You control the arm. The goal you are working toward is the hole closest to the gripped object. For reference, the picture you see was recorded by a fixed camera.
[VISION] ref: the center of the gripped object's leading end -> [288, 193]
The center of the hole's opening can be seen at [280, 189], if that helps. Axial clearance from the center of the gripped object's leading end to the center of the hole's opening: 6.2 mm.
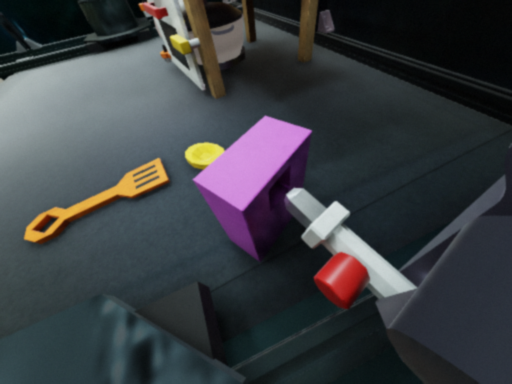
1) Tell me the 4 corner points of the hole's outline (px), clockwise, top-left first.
[290, 163], [289, 187], [270, 212], [268, 190]
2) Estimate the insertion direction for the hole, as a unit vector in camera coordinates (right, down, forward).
[-0.79, -0.44, 0.43]
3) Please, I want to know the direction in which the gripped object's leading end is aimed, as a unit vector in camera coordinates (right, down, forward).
[-0.65, -0.66, 0.37]
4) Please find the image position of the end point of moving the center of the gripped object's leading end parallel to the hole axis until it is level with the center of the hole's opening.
[278, 188]
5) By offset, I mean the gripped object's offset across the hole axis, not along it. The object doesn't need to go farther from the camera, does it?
Yes, it does.
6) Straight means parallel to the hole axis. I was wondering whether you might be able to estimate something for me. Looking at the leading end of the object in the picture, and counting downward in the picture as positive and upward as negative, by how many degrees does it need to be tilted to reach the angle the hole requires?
+15°
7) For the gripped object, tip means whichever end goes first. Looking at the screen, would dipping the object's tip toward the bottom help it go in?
Yes
